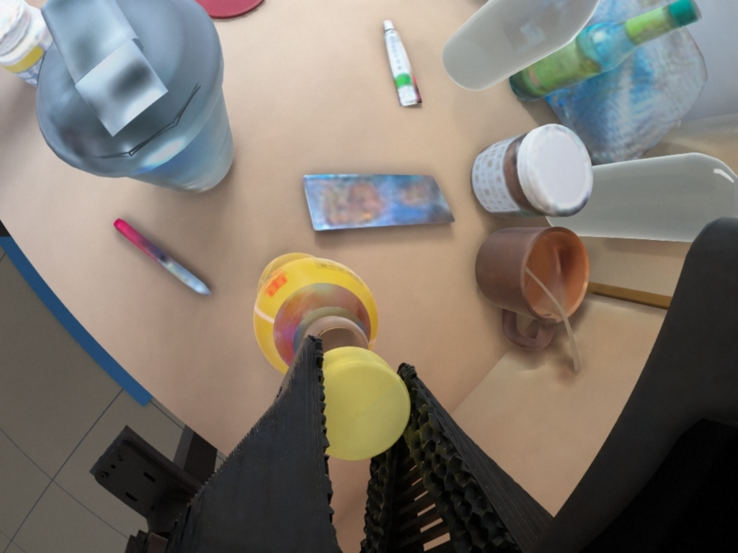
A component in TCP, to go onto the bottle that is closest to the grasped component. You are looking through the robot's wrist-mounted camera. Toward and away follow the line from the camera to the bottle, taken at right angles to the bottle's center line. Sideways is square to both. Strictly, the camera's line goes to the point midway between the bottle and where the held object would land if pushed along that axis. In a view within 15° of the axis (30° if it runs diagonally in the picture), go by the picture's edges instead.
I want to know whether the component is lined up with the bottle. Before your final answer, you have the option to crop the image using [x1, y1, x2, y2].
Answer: [240, 290, 420, 470]
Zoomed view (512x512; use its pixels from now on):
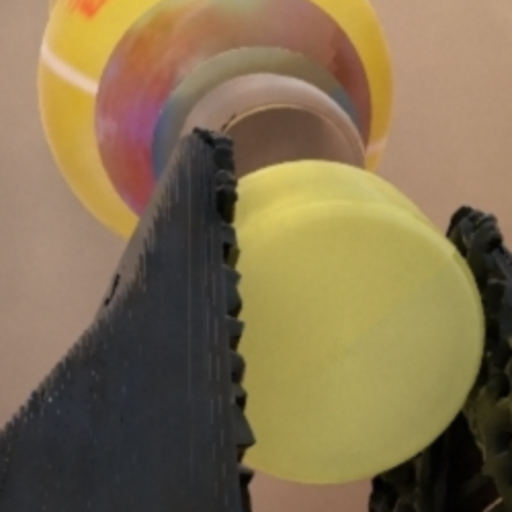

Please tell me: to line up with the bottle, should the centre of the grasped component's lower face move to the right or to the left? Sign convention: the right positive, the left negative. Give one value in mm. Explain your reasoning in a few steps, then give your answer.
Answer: Leading end at [306, 296], bottle at [279, 183]
Gap along the axis ≈ 34.9 mm
Pushed straight on, it lands at [249, 197]
Its miss has a component of 32.9 px to the left
Scale that way ≈ 7.18 px/mm
Offset = 32.9 / 7.18 = 4.6 mm
Answer: 4.6

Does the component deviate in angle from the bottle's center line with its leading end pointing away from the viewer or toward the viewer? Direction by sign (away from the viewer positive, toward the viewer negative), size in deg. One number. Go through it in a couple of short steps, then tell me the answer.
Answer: Leading end at [306, 296]
10 mm back along its center line: [324, 327]
If it were straight, that would be at [329, 334]
The difference has a component of 8.2 px toward the viewer
At about 8.7 px/mm, that's 8.2 / 8.7 = 0.9 mm
Its back end leans asin(0.9 / 10) = 5° that way, so its leading end points away from the viewer
Answer: 5
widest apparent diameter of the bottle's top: 179 px
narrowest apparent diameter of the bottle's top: 165 px
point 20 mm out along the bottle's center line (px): [312, 232]
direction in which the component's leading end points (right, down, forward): [-0.24, -0.02, 0.97]
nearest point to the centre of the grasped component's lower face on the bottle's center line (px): [344, 278]
